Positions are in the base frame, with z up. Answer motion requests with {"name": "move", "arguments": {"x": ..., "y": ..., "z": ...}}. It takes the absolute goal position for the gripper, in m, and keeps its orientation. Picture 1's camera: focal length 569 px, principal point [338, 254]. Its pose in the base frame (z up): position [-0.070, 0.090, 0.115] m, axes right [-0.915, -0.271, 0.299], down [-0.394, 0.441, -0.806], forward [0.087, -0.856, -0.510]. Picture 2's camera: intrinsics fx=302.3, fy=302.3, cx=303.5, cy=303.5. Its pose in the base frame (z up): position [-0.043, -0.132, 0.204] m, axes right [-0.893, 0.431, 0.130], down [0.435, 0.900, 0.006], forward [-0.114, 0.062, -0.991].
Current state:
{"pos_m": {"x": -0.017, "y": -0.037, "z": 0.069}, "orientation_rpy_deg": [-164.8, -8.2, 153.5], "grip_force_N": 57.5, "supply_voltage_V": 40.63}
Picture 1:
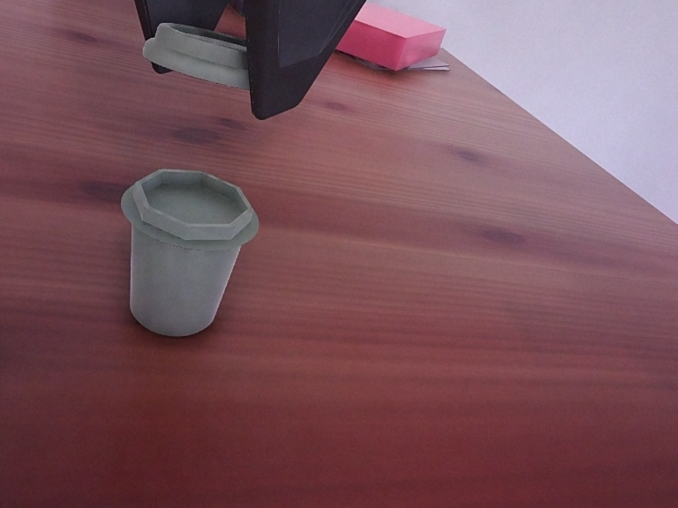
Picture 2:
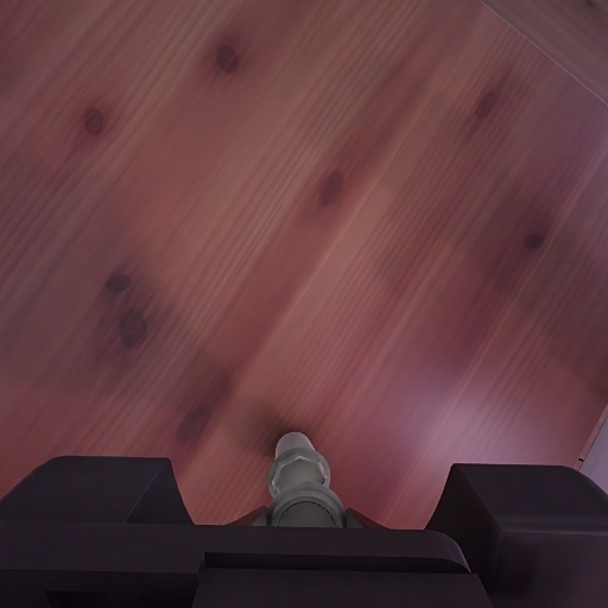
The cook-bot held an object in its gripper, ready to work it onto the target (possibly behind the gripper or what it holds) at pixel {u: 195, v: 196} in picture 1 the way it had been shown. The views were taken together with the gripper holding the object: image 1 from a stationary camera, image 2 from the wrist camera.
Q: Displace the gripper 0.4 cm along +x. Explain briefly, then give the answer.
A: Now at {"x": -0.017, "y": -0.037, "z": 0.069}
Move by {"x": 0.004, "y": 0.000, "z": 0.000}
x: -0.017 + 0.004 = -0.013
y: -0.037 + 0.000 = -0.037
z: 0.069 + 0.000 = 0.069
Answer: {"name": "move", "arguments": {"x": -0.013, "y": -0.037, "z": 0.069}}
